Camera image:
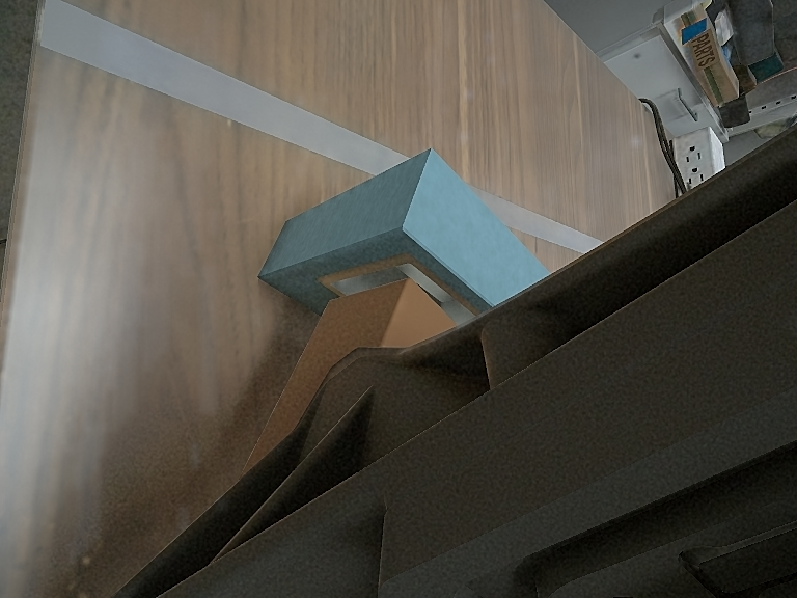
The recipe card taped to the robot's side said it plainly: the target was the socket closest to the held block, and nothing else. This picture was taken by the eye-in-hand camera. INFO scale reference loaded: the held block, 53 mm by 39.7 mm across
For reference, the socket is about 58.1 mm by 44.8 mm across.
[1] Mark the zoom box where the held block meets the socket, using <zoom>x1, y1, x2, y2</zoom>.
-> <zoom>180, 140, 570, 530</zoom>
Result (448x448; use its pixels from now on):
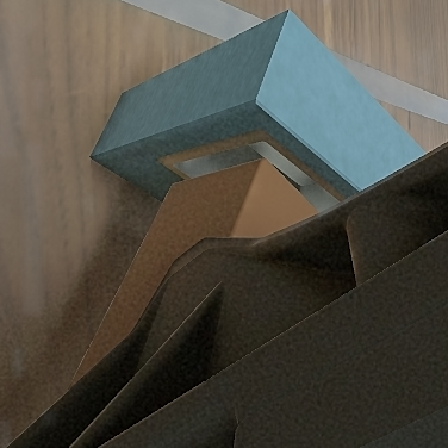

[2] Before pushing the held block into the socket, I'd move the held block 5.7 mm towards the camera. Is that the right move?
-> No. That move goes the wrong way. Tilt the held block's tail end 2 deg right and 8 deg away from the camera, pivoting on its leading end. Shift the held block 5.7 mm away from the camera. Then push it straight in.
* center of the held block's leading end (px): (270, 221)
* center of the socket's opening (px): (276, 200)
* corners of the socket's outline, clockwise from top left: (171, 164), (264, 140), (382, 235), (284, 240)
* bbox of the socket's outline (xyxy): [171, 140, 382, 240]
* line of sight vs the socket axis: 67 deg
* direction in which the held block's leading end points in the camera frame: [0.32, -0.78, 0.54]
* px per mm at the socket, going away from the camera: 1.2
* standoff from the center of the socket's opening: 10.0 mm
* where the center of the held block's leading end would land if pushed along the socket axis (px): (279, 193)
